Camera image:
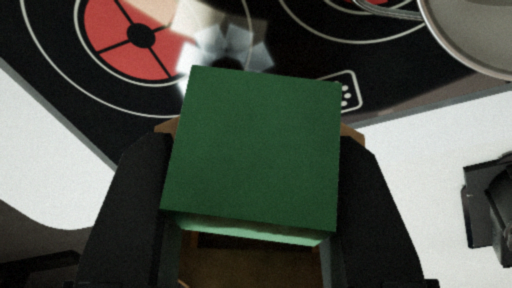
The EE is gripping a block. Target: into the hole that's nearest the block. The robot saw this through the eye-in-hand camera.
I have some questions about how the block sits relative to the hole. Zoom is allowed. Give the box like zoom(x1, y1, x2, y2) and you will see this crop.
zoom(130, 68, 350, 288)
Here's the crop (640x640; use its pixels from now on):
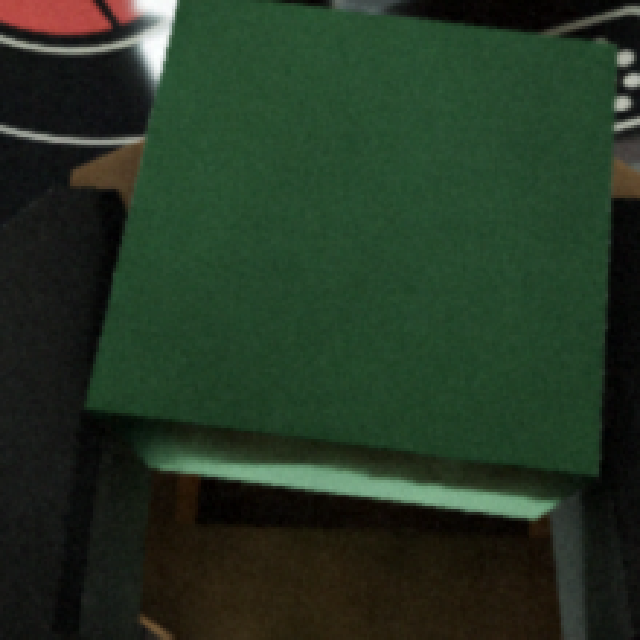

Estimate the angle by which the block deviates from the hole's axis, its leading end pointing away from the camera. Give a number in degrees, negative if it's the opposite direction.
0

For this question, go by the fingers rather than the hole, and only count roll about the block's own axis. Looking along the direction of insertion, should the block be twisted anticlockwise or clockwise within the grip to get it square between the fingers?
anticlockwise

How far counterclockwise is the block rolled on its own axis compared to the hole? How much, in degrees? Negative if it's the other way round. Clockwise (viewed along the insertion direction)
-5

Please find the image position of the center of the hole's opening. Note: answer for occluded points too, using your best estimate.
[369, 352]

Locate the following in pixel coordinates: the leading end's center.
[363, 308]

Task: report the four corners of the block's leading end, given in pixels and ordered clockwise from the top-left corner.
[209, 123], [561, 167], [538, 520], [139, 467]

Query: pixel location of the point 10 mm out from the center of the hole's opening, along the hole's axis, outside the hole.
[370, 327]

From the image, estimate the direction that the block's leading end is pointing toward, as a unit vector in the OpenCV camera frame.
[-0.03, 0.37, 0.93]

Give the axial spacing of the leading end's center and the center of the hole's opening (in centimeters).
1.6 cm

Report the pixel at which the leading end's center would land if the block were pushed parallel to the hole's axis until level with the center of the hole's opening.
[362, 351]

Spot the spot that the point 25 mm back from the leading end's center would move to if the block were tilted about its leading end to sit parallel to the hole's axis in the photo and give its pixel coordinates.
[364, 215]
